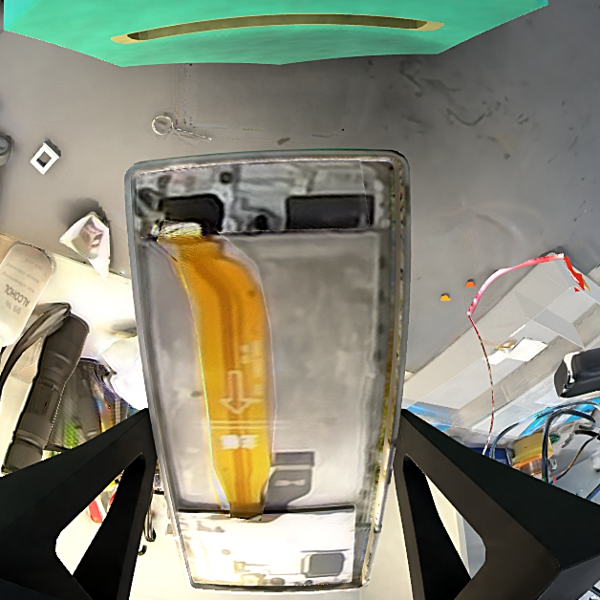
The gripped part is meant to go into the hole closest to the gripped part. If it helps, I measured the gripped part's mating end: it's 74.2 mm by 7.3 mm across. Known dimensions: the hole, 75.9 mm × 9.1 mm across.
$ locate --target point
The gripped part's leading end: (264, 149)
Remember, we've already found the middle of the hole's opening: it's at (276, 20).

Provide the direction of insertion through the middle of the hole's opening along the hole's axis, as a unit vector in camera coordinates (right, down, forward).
[-0.05, -0.91, -0.40]
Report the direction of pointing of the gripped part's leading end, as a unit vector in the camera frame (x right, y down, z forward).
[-0.04, -0.97, -0.23]
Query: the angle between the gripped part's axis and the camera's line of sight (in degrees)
81 degrees
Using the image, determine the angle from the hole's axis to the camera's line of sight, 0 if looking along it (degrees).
72 degrees
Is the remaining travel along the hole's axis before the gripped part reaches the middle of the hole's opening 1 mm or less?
No
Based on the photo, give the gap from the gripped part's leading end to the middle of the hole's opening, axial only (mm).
34 mm
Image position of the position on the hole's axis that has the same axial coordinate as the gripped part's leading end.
(283, 148)
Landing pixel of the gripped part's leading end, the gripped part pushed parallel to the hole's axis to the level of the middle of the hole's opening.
(257, 20)
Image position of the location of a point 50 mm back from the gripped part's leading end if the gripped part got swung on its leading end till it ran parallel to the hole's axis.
(272, 327)
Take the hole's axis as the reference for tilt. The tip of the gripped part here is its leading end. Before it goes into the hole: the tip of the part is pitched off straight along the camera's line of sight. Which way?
Away from the lens
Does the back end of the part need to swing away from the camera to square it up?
Yes
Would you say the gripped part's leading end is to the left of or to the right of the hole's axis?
Left
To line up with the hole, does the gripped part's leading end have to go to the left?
No
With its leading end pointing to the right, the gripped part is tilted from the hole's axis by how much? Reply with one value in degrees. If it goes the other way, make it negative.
0
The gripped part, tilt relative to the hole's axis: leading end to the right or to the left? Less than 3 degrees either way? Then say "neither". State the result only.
neither
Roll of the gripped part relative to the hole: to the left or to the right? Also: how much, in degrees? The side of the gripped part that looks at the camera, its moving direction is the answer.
Right, 1 degree
